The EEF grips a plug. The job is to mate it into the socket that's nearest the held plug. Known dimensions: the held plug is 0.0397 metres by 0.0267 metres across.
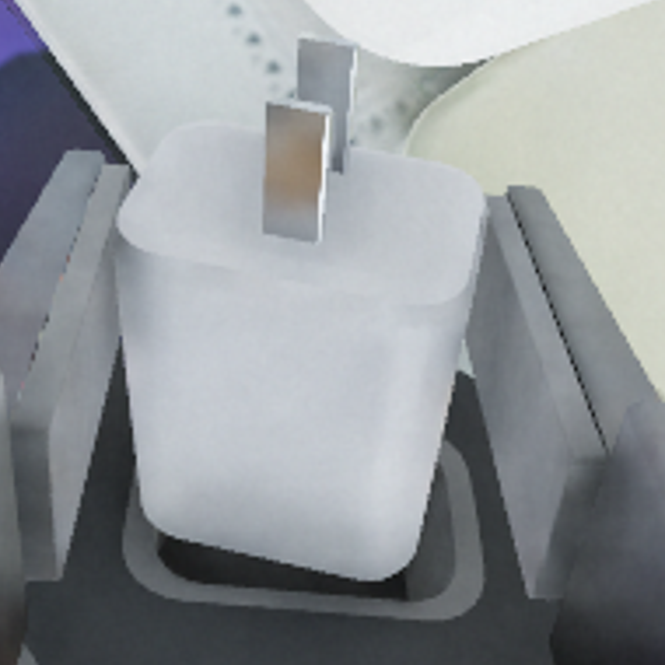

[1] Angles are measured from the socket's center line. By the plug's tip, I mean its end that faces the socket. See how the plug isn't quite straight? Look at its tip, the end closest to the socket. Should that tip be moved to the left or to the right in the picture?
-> Left
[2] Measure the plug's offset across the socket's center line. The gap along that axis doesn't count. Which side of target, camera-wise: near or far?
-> Near.
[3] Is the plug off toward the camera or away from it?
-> toward
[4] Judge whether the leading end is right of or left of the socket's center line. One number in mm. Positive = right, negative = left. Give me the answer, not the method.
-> -3.2
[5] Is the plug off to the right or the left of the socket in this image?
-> The left
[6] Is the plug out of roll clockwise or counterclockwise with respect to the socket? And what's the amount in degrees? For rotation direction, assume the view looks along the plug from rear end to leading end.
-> Clockwise, 13°
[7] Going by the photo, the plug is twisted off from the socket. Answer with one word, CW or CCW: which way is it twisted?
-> CW
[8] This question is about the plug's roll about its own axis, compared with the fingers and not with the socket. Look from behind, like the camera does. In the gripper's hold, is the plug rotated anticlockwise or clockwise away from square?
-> It's rotated clockwise by 14 degrees.
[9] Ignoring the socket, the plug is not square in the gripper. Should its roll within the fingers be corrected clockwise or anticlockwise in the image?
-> Anticlockwise
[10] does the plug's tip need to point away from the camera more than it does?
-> no
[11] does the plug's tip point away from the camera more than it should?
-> yes
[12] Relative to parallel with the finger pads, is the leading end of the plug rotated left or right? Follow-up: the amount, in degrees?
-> Right, 2°
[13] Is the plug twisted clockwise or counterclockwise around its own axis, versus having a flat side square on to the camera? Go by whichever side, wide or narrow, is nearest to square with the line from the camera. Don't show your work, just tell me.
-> Clockwise
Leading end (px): (289, 490)
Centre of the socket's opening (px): (308, 504)
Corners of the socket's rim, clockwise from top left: (170, 413), (441, 442), (463, 605), (146, 579)
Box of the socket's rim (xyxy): [146, 413, 463, 605]
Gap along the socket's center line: 3.1 mm
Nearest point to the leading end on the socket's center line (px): (312, 490)
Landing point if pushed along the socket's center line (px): (286, 504)
